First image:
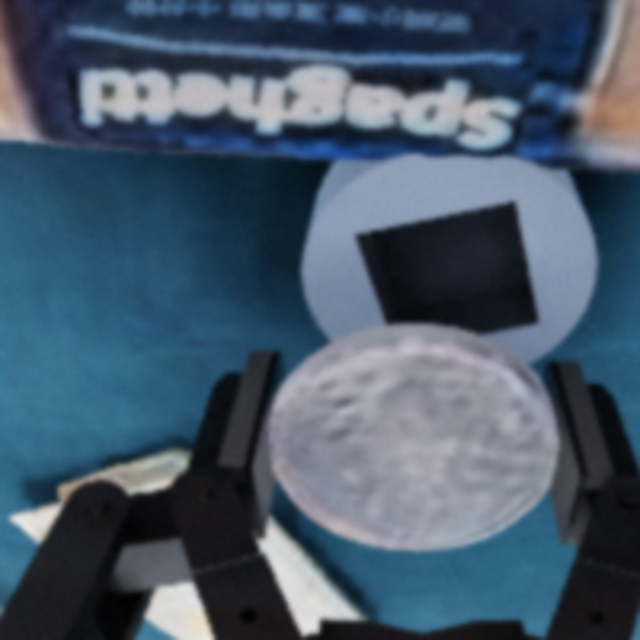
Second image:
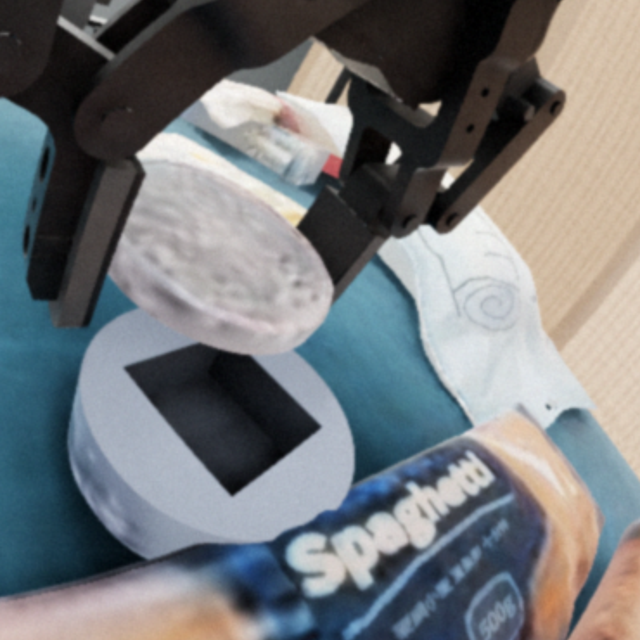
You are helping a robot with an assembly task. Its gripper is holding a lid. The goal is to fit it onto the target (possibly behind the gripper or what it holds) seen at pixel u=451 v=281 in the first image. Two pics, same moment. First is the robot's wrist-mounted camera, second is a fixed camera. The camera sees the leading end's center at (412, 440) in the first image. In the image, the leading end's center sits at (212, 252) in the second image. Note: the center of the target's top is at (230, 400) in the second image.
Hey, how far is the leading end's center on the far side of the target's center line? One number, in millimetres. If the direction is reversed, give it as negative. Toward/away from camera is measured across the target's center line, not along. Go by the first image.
+32.7
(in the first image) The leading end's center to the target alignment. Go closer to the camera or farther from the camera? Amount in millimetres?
32.7 mm closer
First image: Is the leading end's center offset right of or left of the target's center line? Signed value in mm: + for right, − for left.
-9.7
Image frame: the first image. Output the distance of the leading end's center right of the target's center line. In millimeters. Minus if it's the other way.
-9.7
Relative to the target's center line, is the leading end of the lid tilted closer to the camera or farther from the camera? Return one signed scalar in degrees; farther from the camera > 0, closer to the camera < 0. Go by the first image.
+7.8
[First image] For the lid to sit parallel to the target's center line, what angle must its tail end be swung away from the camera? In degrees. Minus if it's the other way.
+7.8
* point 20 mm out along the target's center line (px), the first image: (458, 350)
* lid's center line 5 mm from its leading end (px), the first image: (412, 456)
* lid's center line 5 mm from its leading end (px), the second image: (222, 236)
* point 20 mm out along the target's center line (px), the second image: (277, 326)
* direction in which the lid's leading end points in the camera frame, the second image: [-0.52, 0.61, 0.60]
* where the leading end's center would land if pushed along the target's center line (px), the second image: (192, 294)
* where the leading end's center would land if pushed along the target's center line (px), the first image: (411, 396)
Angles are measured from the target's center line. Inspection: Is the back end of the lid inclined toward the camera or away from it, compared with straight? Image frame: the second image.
The back end is inclined 4.9° toward the camera.
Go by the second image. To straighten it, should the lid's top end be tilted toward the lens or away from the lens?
Away from the lens, 4.9 degrees.
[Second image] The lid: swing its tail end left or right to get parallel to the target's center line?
left
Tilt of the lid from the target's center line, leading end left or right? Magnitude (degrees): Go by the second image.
6.1 degrees left
